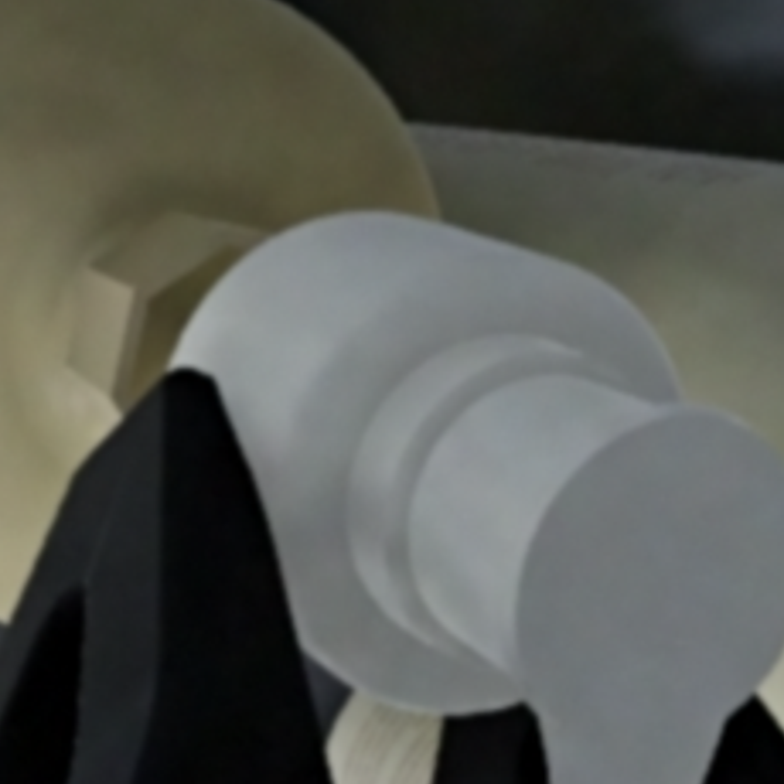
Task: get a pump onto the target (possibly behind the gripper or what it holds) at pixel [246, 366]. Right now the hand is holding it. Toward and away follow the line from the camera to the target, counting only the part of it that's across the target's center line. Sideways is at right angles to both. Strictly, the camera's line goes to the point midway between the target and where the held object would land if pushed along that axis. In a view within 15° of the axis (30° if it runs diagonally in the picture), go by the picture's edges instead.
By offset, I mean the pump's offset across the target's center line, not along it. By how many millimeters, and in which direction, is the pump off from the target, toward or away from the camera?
1.8 mm toward the camera
